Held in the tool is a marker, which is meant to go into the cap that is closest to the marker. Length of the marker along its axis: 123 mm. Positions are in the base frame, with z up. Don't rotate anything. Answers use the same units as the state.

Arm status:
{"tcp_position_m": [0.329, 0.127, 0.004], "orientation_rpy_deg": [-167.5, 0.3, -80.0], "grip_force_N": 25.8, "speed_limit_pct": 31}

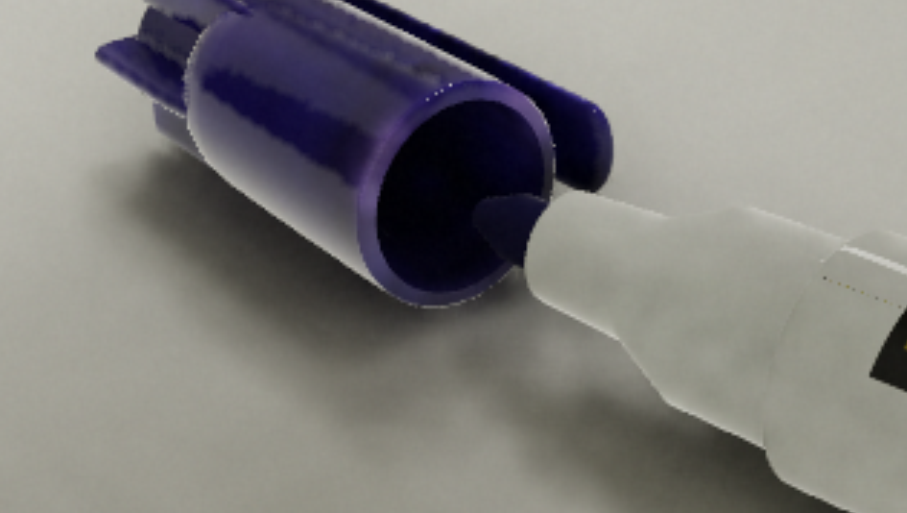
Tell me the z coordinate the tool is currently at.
0.004 m
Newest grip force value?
25.8 N
